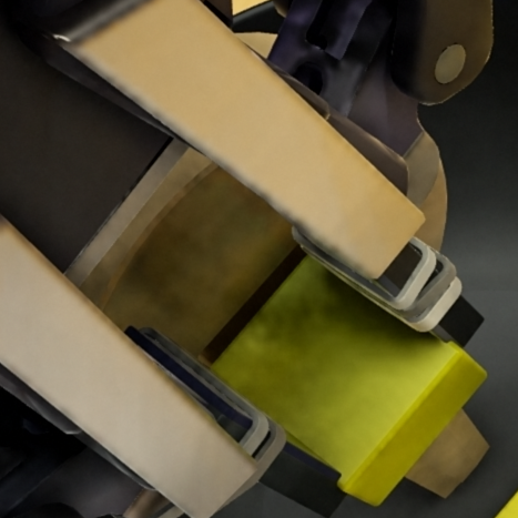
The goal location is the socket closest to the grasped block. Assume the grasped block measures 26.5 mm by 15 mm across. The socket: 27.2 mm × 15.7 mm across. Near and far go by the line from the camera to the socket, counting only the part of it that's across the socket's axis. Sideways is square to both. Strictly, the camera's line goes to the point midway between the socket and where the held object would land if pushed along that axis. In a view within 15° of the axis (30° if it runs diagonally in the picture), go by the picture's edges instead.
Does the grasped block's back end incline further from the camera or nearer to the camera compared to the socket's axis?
further
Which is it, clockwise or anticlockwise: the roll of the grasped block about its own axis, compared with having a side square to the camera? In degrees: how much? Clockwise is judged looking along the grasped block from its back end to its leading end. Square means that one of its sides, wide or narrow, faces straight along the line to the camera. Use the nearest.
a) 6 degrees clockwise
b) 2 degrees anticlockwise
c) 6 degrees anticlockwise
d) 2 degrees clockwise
b
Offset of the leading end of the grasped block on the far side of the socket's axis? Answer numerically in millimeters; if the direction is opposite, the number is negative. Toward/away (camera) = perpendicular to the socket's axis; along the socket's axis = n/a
-1.5
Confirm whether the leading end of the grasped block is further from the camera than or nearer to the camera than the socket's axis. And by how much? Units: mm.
nearer, 1.5 mm
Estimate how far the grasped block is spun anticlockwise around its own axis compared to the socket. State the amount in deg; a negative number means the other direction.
2
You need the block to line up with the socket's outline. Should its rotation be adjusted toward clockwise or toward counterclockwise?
It should be adjusted toward clockwise.
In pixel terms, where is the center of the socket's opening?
(279, 309)
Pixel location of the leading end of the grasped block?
(283, 314)
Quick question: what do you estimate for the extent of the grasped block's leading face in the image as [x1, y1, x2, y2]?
[206, 233, 355, 391]
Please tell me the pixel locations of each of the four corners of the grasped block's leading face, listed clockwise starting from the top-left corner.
(322, 233), (355, 263), (246, 391), (206, 368)
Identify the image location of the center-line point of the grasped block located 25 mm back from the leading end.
(397, 413)
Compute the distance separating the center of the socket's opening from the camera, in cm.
25.1 cm
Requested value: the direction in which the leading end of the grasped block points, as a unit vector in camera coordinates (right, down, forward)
[-0.74, -0.59, 0.33]
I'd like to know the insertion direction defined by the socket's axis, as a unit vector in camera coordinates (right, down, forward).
[-0.71, -0.55, 0.44]
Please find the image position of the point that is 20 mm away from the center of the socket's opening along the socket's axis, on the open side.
(363, 382)
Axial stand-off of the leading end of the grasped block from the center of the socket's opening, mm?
2.2 mm
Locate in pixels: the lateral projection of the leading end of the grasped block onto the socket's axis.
(288, 317)
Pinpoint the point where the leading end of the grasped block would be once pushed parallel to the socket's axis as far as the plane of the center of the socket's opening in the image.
(274, 306)
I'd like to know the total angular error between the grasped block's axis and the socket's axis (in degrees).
7 degrees
